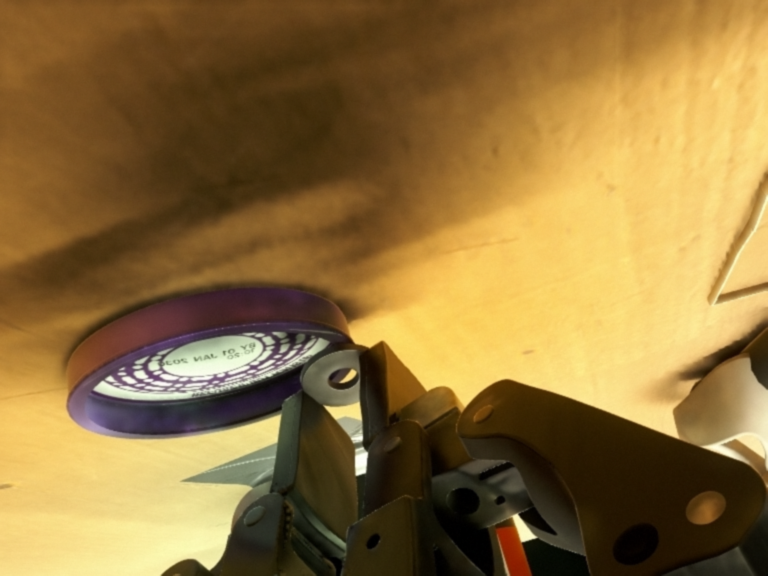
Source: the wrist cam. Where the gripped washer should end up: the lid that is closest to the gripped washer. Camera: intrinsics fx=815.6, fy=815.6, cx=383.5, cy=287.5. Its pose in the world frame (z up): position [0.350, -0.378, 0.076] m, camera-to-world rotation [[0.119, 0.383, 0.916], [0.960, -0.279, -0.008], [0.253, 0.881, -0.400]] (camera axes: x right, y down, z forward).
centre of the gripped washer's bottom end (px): (341, 372)
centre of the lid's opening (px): (219, 387)
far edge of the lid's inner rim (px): (234, 422)
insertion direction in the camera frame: [-0.25, -0.88, 0.40]
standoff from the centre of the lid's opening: 4.3 mm
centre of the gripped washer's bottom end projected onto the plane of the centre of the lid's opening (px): (337, 356)
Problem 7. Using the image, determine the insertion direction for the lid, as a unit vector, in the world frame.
[0.00, 0.00, -1.00]
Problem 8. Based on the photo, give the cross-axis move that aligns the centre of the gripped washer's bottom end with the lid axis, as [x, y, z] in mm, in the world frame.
[-2.1, -28.6, 0.0]
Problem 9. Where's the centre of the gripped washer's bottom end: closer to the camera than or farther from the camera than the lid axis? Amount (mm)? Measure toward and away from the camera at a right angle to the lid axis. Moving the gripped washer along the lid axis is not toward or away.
closer, 2.7 mm
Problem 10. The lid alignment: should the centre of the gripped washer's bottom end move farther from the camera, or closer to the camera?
farther
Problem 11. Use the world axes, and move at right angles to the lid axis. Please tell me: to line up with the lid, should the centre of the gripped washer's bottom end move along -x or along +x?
-x
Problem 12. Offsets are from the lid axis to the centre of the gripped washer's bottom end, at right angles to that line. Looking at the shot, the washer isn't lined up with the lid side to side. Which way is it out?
Right
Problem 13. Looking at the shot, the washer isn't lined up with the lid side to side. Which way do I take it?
Left
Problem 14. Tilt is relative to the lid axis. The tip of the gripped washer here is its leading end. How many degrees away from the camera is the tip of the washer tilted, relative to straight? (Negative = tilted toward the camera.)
22°
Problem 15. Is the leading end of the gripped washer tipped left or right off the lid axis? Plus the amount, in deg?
right, 2 degrees
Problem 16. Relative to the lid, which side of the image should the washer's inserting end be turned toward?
Left
